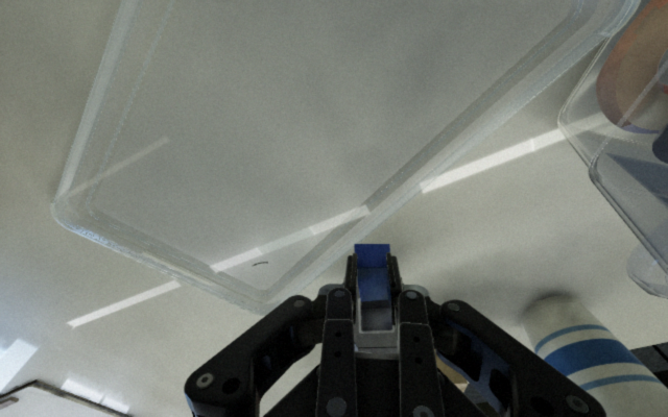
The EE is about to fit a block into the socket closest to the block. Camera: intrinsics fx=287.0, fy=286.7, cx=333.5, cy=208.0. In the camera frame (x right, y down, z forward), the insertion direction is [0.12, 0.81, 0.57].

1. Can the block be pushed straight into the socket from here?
No. Swing the block's back end 9 deg toward the viewer, pivoting on its leading end. Move the block 5.1 mm away from the viewer. Then guide it straight in.

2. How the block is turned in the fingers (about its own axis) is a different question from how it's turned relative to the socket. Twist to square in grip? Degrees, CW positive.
+4°

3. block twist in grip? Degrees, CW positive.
-4°

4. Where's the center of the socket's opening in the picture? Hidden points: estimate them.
(376, 314)

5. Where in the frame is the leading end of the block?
(374, 288)

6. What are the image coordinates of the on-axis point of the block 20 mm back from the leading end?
(373, 265)

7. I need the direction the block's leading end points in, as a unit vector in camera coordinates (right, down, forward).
[0.11, 0.89, 0.44]

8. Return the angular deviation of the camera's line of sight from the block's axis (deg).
48

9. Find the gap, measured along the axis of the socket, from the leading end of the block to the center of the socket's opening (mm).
36.1

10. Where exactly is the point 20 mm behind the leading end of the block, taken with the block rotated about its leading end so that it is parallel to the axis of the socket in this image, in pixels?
(373, 268)

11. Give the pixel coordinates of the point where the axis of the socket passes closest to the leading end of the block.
(375, 282)

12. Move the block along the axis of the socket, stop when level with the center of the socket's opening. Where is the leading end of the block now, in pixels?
(376, 320)

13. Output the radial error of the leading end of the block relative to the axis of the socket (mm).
5.1
